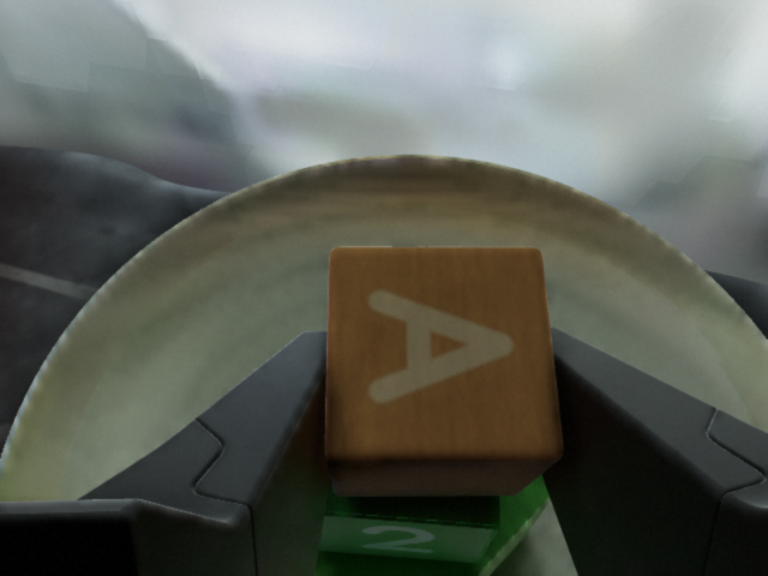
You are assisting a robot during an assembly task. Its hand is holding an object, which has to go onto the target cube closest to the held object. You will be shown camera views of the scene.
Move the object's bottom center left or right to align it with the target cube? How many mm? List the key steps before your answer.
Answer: Bottom at (423, 405), target cube at (405, 426)
Gap along the axis ≈ 2.7 mm
Pushed straight on, it lands at (422, 411)
Its miss has a component of 15.2 px right
Scale that way ≈ 6.08 px/mm
Offset = 15.2 / 6.08 = 2.5 mm
Answer: left, 2.5 mm
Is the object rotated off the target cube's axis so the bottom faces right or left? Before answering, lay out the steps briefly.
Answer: Bottom at (423, 405)
20 mm back along its center line: (434, 367)
If it were straight, that would be at (431, 352)
The difference has a component of 4.6 px right
At about 7.21 px/mm, that's 4.6 / 7.21 = 0.6 mm
Its rear end leans asin(0.6 / 20) = 2° that way, so its bottom points left
Answer: left
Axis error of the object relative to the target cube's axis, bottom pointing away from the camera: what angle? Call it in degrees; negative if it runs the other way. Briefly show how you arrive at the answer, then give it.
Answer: Bottom at (423, 405)
20 mm back along its center line: (434, 367)
If it were straight, that would be at (431, 352)
The difference has a component of 13.7 px toward the camera
At about 6.53 px/mm, that's 13.7 / 6.53 = 2.1 mm
Its rear end leans asin(2.1 / 20) = 6° that way, so its bottom points away from the camera
Answer: 6
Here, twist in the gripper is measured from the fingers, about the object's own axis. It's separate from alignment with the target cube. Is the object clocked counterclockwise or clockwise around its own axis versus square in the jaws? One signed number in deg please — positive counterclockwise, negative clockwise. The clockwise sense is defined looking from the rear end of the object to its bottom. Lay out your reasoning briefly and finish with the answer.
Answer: Across its bottom, its midline runs from (334, 406) to (512, 405)
Square in the fingers, that would run from (334, 407) to (512, 404)
So it's rolled about 1° clockwise
Answer: -1
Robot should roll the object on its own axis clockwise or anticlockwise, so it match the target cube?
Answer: clockwise
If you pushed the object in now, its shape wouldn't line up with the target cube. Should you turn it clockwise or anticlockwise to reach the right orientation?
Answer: Turn it clockwise.
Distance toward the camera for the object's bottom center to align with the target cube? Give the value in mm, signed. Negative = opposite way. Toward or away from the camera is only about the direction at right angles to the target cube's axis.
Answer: 2.9
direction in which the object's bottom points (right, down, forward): [-0.03, 0.41, 0.91]
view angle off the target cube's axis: 20 deg
